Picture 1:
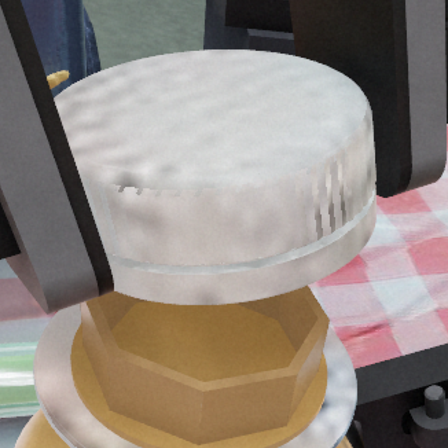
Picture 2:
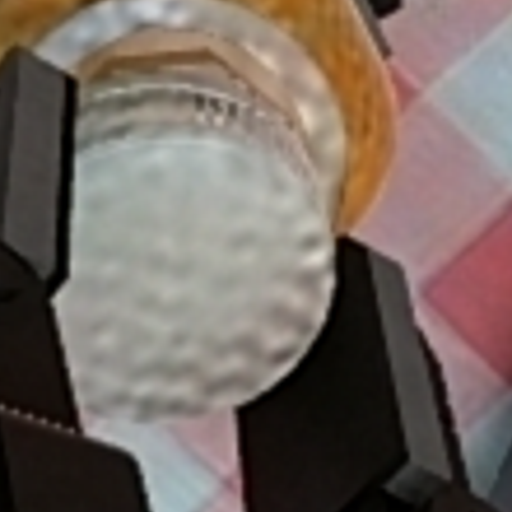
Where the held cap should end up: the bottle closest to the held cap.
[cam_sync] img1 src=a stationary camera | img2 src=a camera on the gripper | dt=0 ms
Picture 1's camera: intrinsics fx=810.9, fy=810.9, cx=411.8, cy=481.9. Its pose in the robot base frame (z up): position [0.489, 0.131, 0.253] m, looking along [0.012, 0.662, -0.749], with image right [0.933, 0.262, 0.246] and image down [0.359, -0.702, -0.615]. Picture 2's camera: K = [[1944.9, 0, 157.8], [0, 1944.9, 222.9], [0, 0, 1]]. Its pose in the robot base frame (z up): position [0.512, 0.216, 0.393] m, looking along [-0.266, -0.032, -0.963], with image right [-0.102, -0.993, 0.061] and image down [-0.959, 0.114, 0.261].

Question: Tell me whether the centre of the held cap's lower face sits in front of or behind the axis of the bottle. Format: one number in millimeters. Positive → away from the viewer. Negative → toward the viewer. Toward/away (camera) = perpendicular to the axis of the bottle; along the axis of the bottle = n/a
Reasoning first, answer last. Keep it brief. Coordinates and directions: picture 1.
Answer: Picture 1: leading end at x=225, y=220, bottle at x=209, y=303
Picture 2: leading end at x=151, y=220, bottle at x=174, y=192
Let g be the gap along the axis, d the offset away from picture 1's camera, and s the offset to the right in picture 1
s ≈ 1.2 mm
In picture 1 it looks 9.8 mm out along the axis: 0.77 g + 0.64 d = 9.8
In picture 2 it looks -3.1 mm across the axis (right is positive): -0.98 d - 0.21 s = -3.1
Solving: g = 10.3 mm, d = 2.9 mm
=> 2.9

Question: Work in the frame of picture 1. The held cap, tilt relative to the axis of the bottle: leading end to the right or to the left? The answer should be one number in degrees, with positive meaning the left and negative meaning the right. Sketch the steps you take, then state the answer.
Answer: Leading end at x=225, y=220
10 mm back along its center line: x=210, y=135
If it were straight, that would be at x=232, y=141
The difference has a component of 22.2 px to the left
At about 9.55 px/mm, that's 22.2 / 9.55 = 2.3 mm
Its tail end leans asin(2.3 / 10) = 13° that way, so its leading end points to the right
=> -13

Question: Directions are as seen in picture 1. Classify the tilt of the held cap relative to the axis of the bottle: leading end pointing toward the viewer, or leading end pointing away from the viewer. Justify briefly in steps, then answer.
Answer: If it were straight, the held cap would be seen about 56° from end-on
It's seen about 62° from end-on
Its tail end leans 62 - 56 = 6° away from the viewer, so its leading end points toward the viewer
=> toward
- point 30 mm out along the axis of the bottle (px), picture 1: x=227, y=63
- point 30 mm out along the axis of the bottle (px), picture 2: x=196, y=269
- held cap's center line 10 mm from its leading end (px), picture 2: x=159, y=269
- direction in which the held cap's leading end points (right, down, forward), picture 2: [-0.08, -0.50, 0.87]
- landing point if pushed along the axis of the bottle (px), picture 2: x=146, y=196
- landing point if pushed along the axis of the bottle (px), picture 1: x=219, y=289

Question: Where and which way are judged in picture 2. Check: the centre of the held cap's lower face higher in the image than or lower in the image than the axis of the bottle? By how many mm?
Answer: 0.3 mm lower
